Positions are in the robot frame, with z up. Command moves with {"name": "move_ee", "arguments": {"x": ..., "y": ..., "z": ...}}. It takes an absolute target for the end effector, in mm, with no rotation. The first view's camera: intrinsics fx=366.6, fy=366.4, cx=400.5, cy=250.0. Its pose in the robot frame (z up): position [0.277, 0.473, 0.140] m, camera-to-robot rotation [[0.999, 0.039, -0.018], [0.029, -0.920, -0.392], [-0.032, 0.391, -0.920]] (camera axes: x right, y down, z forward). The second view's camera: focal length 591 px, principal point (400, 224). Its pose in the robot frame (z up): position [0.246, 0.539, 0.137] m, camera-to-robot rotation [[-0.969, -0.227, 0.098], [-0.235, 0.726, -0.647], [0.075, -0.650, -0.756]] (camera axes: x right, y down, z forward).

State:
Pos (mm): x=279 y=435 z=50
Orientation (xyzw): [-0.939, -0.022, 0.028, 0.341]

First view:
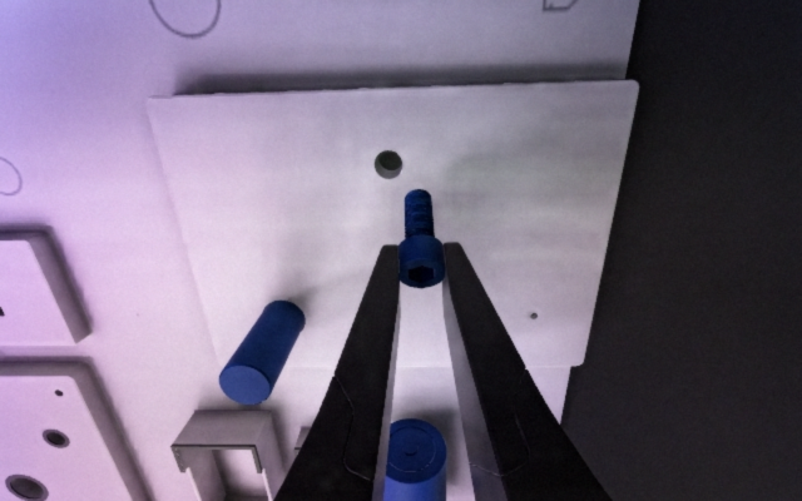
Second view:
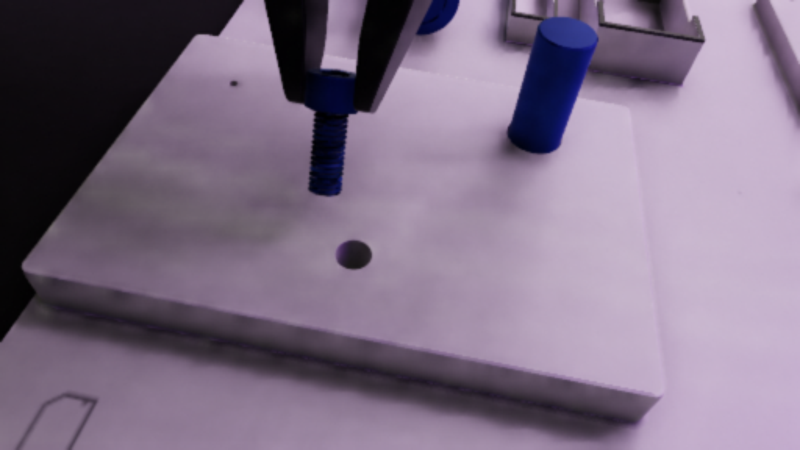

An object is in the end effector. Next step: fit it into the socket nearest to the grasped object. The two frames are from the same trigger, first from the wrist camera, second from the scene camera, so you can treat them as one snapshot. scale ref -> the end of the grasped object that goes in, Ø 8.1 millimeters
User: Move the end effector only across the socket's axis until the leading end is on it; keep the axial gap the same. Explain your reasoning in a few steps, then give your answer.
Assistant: Now at x=279 y=435 z=50
Move by x=-10 y=7 z=0
x: 279 - 10 = 269
y: 435 + 7 = 442
z: 50 + 0 = 50
Answer: {"name": "move_ee", "arguments": {"x": 269, "y": 442, "z": 50}}

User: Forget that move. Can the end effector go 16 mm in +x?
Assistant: {"name": "move_ee", "arguments": {"x": 295, "y": 435, "z": 50}}
